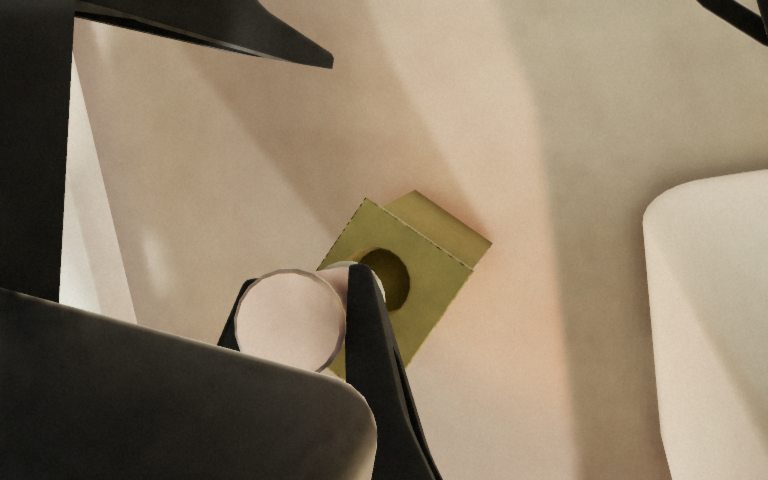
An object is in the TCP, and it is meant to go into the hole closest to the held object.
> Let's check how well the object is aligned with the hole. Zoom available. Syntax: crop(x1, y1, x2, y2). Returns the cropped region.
crop(250, 190, 470, 410)
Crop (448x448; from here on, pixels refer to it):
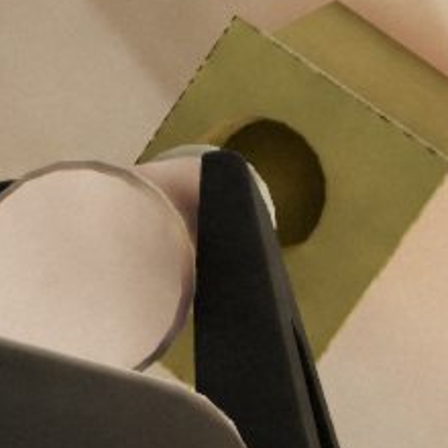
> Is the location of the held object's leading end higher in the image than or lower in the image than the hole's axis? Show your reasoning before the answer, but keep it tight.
Leading end at (198, 222), hole at (252, 189)
Gap along the axis ≈ 31.0 mm
Pushed straight in, it lands at (238, 208)
Its miss has a component of 18.4 px toward the bottom of the picture
Scale that way ≈ 7.23 px/mm
Offset = 18.4 / 7.23 = 2.5 mm
=> Lower
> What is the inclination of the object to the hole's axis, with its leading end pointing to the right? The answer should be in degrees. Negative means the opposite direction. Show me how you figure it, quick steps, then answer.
Leading end at (198, 222)
50 mm back along its center line: (85, 272)
If it were straight, that would be at (89, 263)
The difference has a component of 3.9 px to the left
At about 12.12 px/mm, that's 3.9 / 12.12 = 0.3 mm
Its rear end leans asin(0.3 / 50) = 0° that way
=> 0
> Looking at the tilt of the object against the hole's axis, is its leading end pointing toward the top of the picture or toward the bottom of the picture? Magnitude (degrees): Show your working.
Leading end at (198, 222)
50 mm back along its center line: (85, 272)
If it were straight, that would be at (89, 263)
The difference has a component of 9.3 px toward the bottom of the picture
At about 12.45 px/mm, that's 9.3 / 12.45 = 0.7 mm
Its rear end leans asin(0.7 / 50) = 1° that way, so its leading end points toward the top of the picture
=> 1° up
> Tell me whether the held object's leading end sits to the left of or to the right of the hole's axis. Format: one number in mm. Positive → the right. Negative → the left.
-2.0
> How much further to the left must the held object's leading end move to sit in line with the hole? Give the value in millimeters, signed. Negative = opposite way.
-2.0
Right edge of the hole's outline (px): (326, 190)
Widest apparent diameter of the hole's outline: 148 px
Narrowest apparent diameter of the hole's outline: 144 px
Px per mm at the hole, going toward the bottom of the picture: 7.2
